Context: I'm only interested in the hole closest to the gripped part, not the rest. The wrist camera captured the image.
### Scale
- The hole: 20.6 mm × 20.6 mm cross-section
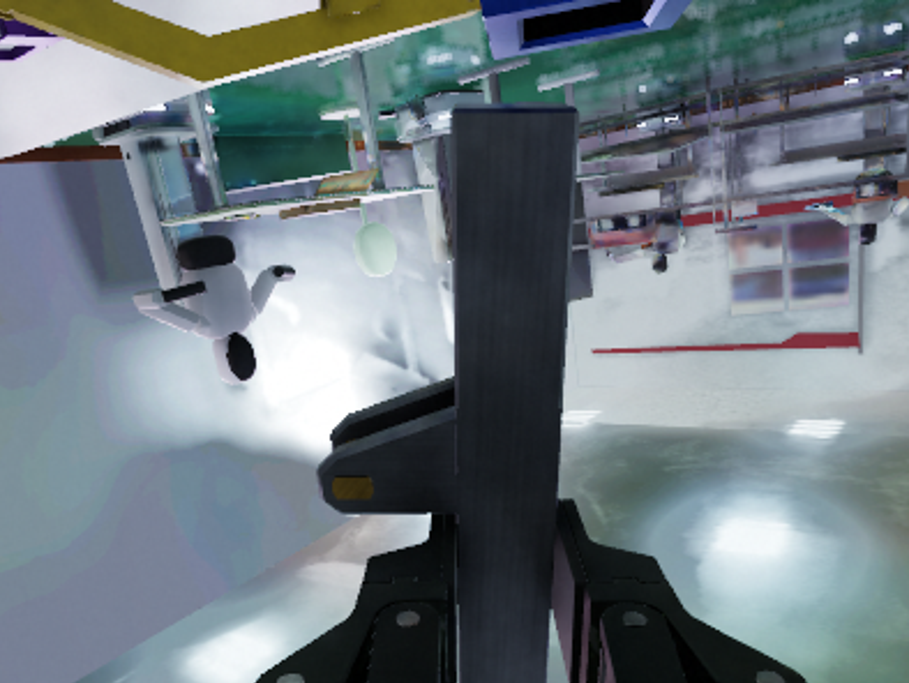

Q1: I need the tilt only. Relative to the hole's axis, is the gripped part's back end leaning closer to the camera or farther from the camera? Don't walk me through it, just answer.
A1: farther

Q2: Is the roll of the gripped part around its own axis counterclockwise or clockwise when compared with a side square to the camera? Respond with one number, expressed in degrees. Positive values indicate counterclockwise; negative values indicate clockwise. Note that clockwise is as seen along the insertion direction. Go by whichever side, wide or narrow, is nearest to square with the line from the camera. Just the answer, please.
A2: -3

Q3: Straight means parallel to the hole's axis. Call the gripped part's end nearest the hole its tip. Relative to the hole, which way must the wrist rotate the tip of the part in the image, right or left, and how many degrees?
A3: Left, 9 degrees

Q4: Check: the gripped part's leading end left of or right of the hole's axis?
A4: left

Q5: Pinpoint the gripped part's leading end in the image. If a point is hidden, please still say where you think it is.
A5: (511, 104)

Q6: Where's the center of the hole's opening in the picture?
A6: (587, 23)

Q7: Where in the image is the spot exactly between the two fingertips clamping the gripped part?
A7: (502, 535)

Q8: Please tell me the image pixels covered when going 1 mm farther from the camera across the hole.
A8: 1.4

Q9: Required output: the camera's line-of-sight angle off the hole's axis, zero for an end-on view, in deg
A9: 79

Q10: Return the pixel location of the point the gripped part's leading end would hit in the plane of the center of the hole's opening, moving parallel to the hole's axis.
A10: (503, 38)

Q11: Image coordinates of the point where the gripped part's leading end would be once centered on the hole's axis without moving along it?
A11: (593, 91)

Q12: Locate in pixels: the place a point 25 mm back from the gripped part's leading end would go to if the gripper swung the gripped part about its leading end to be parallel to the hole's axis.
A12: (530, 259)

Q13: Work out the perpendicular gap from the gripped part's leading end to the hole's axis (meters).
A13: 0.0135
